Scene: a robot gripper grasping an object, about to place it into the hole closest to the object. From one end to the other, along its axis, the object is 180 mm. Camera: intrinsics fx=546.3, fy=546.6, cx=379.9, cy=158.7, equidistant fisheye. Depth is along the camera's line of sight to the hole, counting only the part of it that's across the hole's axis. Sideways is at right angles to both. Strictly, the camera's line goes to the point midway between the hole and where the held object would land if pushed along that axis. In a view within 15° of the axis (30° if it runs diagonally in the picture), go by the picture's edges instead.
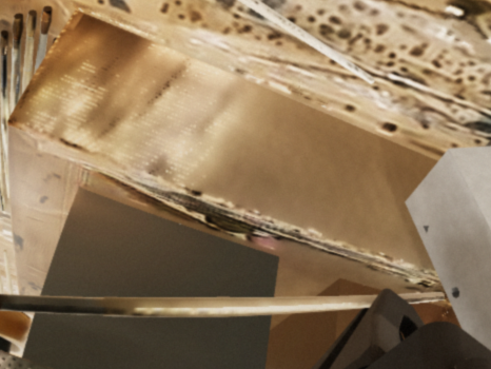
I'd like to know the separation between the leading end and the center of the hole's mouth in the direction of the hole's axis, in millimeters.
7.3 mm
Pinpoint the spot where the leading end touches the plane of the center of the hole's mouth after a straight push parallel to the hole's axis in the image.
(456, 292)
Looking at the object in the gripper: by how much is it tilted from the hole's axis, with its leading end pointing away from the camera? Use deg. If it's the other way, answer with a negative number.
14
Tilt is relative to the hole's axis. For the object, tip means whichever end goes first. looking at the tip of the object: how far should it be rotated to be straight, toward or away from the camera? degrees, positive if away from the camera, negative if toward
-14°
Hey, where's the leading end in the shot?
(442, 296)
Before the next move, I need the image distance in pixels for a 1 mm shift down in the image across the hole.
2.3
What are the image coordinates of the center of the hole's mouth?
(455, 292)
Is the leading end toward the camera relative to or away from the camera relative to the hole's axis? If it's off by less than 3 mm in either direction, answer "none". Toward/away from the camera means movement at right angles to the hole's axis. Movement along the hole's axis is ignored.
none
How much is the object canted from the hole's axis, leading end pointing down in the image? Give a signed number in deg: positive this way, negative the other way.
6
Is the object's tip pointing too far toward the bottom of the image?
Yes
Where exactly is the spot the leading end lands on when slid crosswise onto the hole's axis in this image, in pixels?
(442, 295)
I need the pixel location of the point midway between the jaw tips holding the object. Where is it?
(389, 306)
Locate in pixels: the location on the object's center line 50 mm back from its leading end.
(352, 302)
